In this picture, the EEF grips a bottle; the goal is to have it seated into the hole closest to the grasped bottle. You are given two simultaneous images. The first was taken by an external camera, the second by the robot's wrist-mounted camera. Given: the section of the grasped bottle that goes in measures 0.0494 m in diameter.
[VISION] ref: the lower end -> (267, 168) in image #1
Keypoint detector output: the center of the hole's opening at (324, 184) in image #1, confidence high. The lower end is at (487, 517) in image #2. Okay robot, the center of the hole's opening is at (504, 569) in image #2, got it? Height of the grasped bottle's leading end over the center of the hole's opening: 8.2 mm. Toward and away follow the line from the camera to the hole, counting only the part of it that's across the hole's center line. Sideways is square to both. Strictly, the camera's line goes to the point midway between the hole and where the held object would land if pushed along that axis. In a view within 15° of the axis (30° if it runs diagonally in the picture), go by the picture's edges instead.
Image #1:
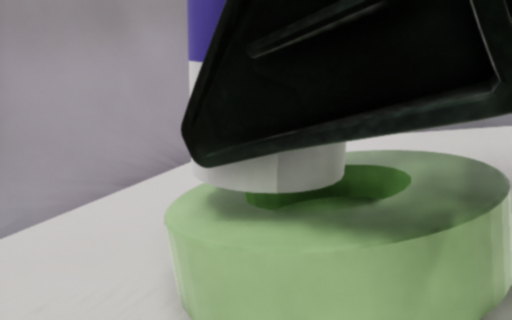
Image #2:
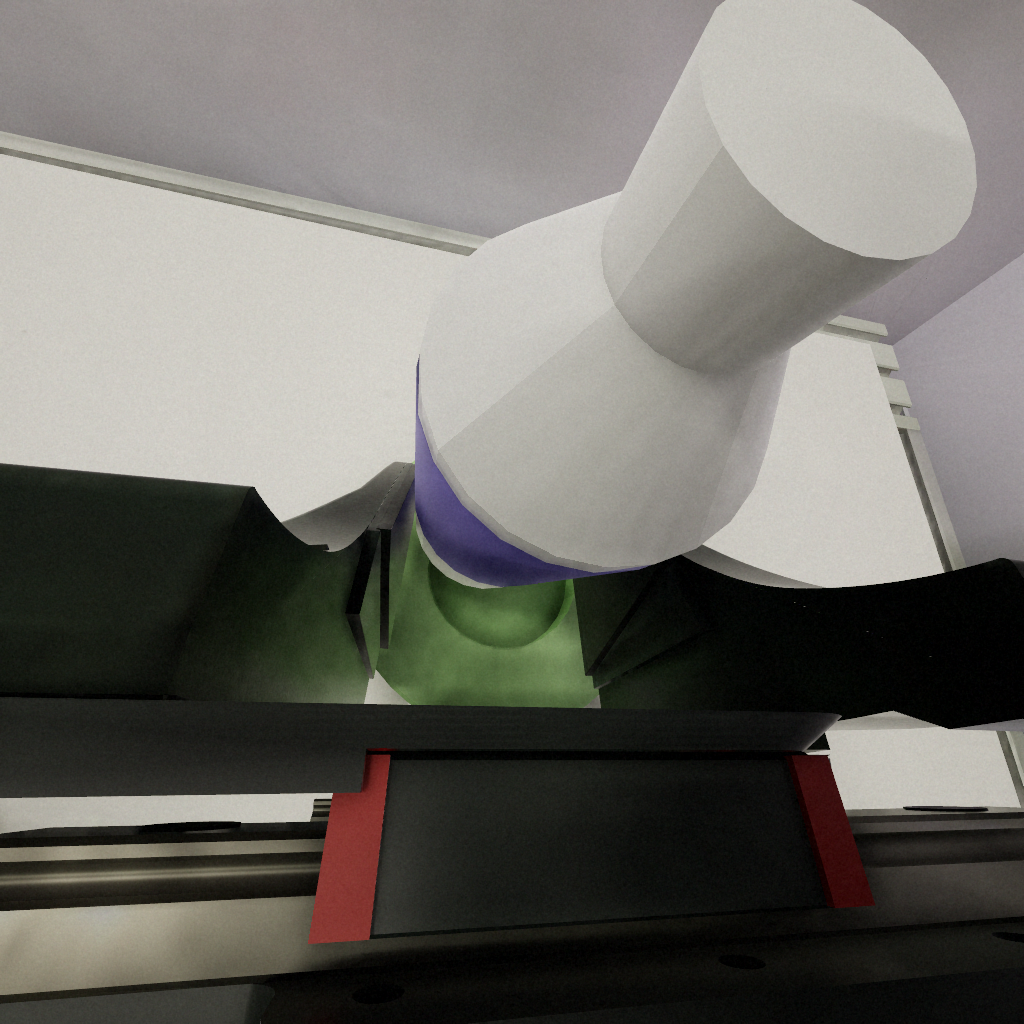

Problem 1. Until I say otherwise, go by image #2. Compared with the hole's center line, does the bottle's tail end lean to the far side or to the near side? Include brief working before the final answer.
Lower end at (487, 517)
50 mm back along its center line: (518, 482)
If it were straight, that would be at (517, 450)
The difference has a component of 25.7 px to the near side
At about 3.47 px/mm, that's 25.7 / 3.47 = 7.4 mm
Its tail end leans asin(7.4 / 50) = 9° that way, so its lower end points to the far side
Final answer: near side
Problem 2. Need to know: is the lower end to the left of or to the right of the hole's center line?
left
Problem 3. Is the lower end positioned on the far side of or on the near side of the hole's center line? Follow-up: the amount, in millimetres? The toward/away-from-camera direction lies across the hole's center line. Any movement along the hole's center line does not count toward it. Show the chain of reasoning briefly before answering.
Image #2: lower end at (487, 517), hole at (504, 569)
Image #1: lower end at (267, 168), hole at (324, 184)
Let g be the gap along the axis, d the offset away from image #2's camera, and s the offset to the right in image #2
s ≈ -15.0 mm
In image #2 it looks 10.3 mm out along the axis: 0.3 g + 0.94 d + 0.14 s = 10.3
In image #1 it looks 7.3 mm out along the axis: 0.97 g + 0.19 d + 0.18 s = 7.3
Solving: g = 8.2 mm, d = 10.6 mm
Final answer: 10.6 mm to the far side
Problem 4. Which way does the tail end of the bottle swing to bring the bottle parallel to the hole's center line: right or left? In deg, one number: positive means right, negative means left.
-5
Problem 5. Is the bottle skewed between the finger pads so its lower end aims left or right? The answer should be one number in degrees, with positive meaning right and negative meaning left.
-1
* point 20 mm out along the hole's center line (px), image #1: (317, 125)
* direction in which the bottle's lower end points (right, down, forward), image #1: [-0.01, 0.97, 0.25]
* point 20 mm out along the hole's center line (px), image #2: (516, 554)
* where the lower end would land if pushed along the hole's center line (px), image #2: (483, 525)
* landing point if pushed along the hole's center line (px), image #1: (270, 192)
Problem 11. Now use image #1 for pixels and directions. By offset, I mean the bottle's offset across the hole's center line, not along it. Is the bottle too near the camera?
Yes
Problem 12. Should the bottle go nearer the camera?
No
